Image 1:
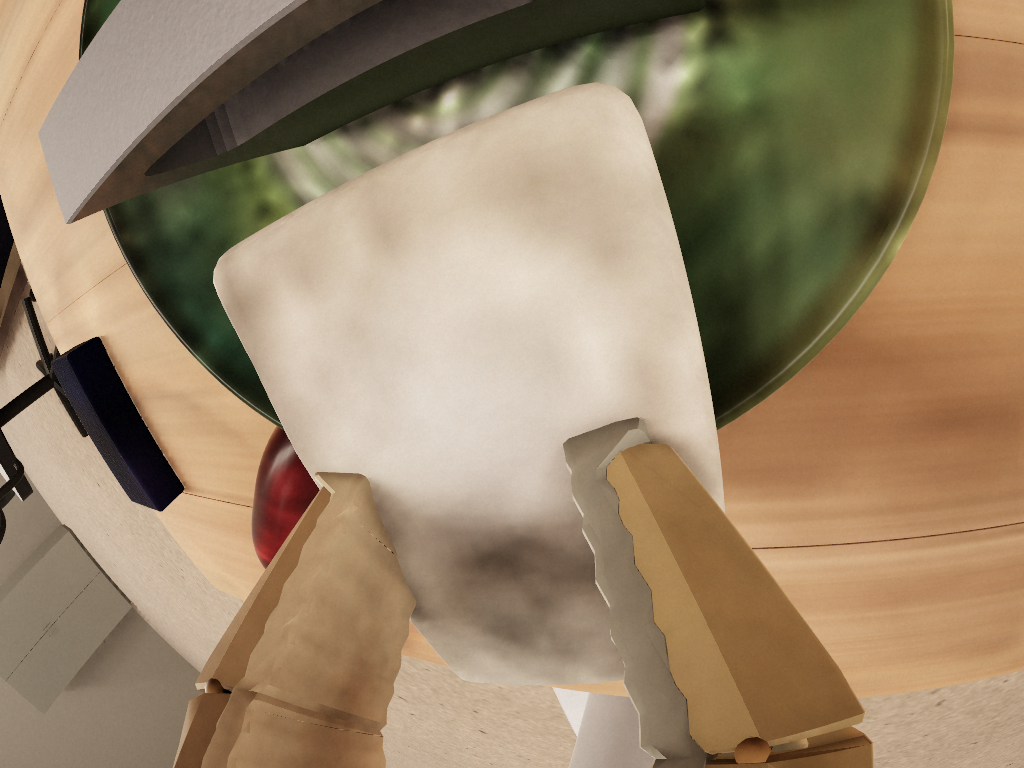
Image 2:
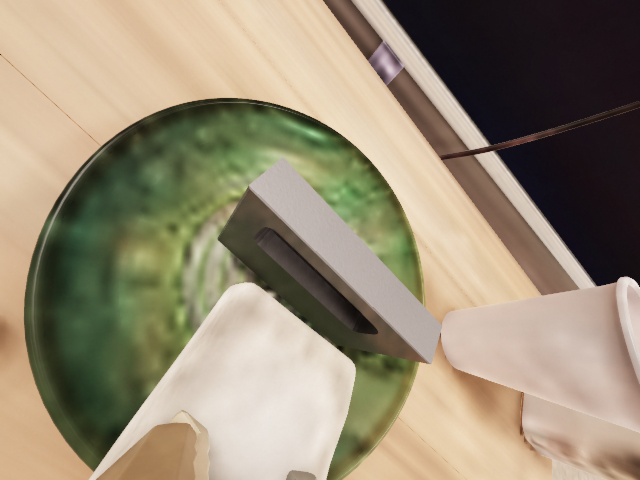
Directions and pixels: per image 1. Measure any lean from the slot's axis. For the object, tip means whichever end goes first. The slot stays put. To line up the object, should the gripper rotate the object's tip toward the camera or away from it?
Rotate the tip 7° toward the camera.
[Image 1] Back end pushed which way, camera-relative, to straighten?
Away from the camera.
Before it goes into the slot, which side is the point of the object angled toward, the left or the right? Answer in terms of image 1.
It's angled toward the left.
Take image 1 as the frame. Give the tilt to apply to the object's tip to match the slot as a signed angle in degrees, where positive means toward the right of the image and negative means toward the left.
+2°
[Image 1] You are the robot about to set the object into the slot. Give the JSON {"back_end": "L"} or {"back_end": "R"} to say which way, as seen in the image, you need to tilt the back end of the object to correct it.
{"back_end": "L"}
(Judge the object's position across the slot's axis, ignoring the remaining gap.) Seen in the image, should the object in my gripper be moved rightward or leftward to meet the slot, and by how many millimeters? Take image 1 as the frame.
Leftward, 7 mm
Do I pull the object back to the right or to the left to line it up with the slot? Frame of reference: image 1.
left
